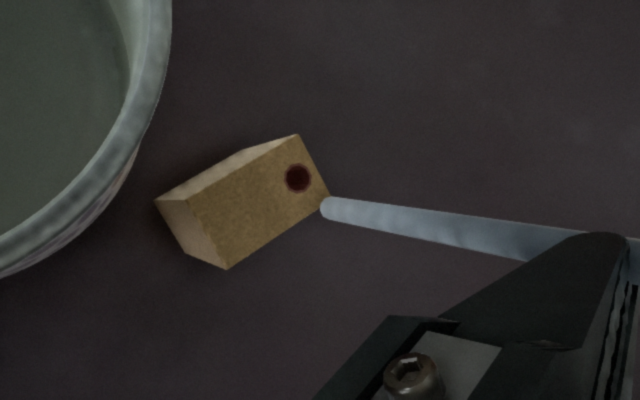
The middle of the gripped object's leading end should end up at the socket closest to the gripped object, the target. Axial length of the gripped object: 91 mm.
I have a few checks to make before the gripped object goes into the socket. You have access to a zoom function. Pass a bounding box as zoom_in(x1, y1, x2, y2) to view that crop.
zoom_in(240, 120, 400, 280)
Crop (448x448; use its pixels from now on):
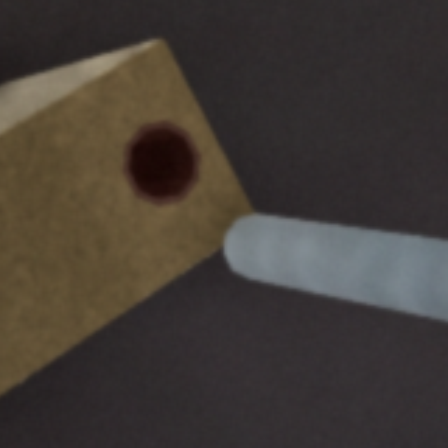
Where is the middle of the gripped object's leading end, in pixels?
(247, 245)
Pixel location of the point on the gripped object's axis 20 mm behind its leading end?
(367, 266)
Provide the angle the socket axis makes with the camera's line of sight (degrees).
24
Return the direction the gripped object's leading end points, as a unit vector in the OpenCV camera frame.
[-0.51, -0.08, 0.86]
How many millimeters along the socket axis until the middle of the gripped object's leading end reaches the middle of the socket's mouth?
0.9 mm
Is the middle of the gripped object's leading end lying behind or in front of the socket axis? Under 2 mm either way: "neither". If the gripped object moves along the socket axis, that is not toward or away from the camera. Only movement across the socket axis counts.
Behind
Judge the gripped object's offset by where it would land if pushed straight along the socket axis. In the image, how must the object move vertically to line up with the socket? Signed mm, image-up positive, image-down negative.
+8.3 mm
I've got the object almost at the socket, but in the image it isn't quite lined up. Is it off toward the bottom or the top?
bottom
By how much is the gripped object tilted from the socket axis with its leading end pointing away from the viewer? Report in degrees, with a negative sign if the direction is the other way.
-4
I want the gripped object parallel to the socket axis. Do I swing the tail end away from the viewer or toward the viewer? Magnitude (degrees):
4 deg toward
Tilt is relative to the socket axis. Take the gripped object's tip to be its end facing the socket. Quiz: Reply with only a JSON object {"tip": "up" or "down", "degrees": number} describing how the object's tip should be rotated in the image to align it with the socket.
{"tip": "down", "degrees": 5}
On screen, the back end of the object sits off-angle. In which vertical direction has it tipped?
Down
